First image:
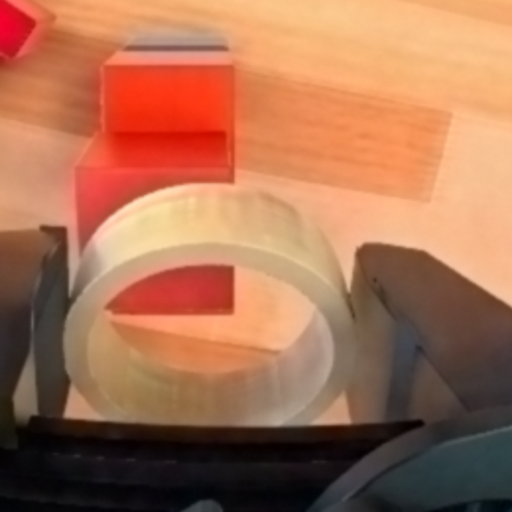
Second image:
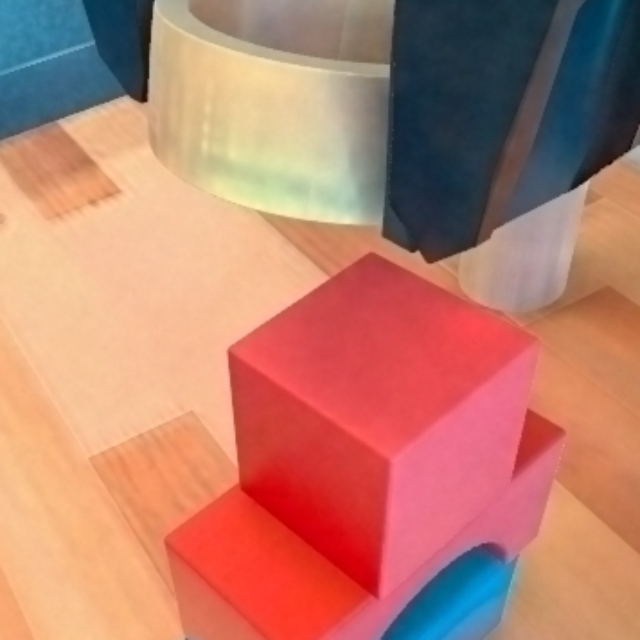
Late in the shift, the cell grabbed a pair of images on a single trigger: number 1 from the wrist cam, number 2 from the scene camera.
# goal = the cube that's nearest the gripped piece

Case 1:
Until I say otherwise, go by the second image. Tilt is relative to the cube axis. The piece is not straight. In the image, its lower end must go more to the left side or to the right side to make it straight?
right
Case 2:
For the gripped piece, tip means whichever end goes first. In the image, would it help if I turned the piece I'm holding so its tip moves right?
Yes
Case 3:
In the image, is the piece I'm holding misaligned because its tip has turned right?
No
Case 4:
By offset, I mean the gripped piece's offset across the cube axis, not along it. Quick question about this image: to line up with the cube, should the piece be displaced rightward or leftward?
It should be displaced rightward.
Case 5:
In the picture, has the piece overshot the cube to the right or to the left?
It has overshot to the left.
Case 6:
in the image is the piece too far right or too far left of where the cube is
too far left
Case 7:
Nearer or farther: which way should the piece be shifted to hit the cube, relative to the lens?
Nearer
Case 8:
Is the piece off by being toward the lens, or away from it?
Away from the lens, 6.5 mm.
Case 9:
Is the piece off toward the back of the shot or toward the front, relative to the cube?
Toward the back
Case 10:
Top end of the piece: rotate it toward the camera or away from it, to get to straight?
Toward
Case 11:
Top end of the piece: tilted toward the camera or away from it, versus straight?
Away
